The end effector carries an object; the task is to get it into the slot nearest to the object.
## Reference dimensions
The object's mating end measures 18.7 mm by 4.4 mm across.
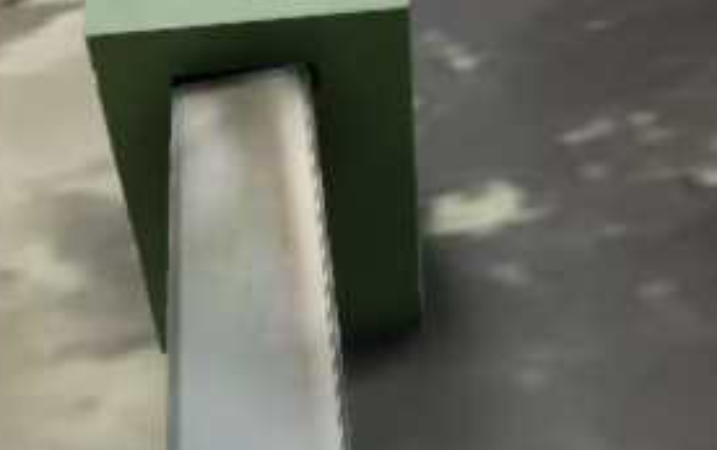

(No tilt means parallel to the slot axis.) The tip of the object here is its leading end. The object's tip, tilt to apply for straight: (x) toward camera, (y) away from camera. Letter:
y

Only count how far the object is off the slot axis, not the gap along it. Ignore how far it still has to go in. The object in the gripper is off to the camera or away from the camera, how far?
To the camera, 1.7 mm.

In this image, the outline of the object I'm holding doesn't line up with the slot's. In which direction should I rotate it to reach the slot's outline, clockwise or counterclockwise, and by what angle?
Clockwise, 6.5°.
